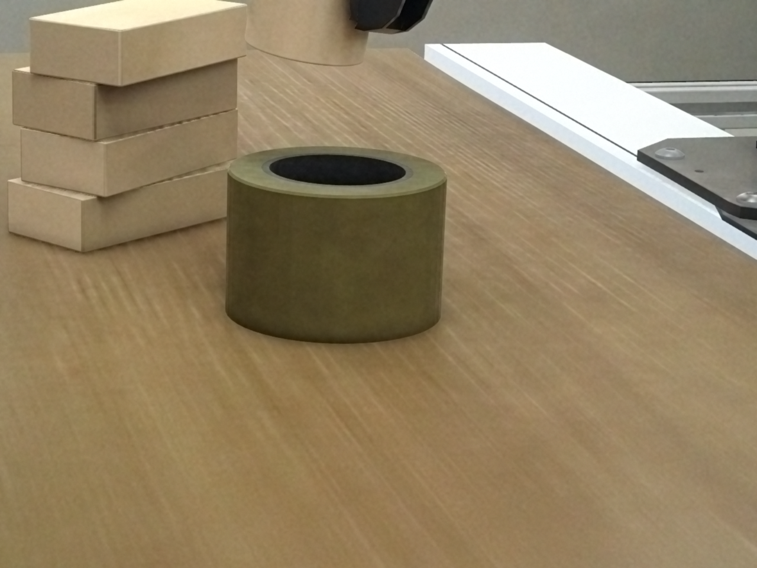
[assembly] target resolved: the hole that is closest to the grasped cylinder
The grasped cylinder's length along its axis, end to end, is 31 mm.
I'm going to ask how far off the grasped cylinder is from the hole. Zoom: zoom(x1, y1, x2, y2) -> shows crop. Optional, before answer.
zoom(190, 0, 530, 340)
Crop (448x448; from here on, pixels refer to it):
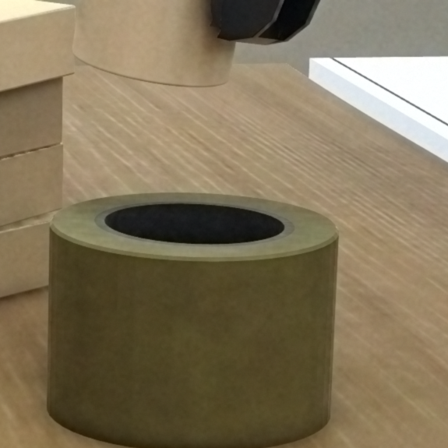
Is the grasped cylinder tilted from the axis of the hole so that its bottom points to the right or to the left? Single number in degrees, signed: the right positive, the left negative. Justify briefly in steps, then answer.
Bottom at (150, 65)
10 mm back along its center line: (159, 11)
If it were straight, that would be at (152, 10)
The difference has a component of 7.7 px to the right
At about 5.61 px/mm, that's 7.7 / 5.61 = 1.4 mm
Its upper end leans asin(1.4 / 10) = 8° that way, so its bottom points to the left
So: -8
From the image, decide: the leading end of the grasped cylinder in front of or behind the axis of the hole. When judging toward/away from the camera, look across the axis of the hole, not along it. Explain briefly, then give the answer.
Bottom at (150, 65), hole at (194, 223)
Gap along the axis ≈ 27.5 mm
Pushed straight in, it lands at (146, 215)
Its miss has a component of 6.7 px away from the viewer
Scale that way ≈ 1.24 px/mm
Offset = 6.7 / 1.24 = 5.4 mm
So: Behind
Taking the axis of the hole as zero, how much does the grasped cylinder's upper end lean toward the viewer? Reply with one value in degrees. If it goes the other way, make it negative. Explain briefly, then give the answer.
If it were straight, the grasped cylinder would be seen about 80° from end-on
It's seen about 78° from end-on
Its upper end leans 80 - 78 = 2° toward the viewer, so its bottom points away from the viewer
So: 2
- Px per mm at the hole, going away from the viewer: 1.3
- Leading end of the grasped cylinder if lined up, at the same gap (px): (199, 72)
